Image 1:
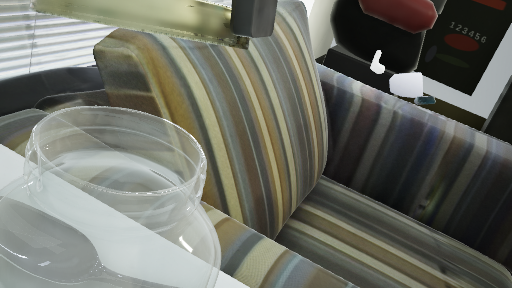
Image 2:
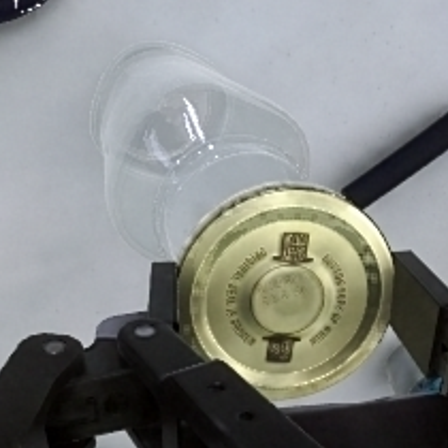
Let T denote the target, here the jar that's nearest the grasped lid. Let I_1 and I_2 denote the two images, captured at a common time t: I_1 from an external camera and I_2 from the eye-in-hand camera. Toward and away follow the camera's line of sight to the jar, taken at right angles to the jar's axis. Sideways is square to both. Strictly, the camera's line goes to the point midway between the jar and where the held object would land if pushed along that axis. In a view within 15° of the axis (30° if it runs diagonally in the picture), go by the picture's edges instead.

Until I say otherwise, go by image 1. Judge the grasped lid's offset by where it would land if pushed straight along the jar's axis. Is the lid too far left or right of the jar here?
left
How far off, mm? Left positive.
0.8 mm
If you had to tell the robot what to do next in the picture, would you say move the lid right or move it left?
I'd say move it right.
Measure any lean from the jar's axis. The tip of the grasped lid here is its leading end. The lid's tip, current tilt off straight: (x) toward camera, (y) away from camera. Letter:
x
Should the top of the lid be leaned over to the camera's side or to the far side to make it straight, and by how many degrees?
To the camera's side, 17 degrees.
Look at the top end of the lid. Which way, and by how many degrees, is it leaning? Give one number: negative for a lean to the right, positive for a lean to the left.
+4°
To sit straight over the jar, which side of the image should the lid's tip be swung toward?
Left
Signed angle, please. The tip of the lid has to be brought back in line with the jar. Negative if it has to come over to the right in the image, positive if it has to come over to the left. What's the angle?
4°
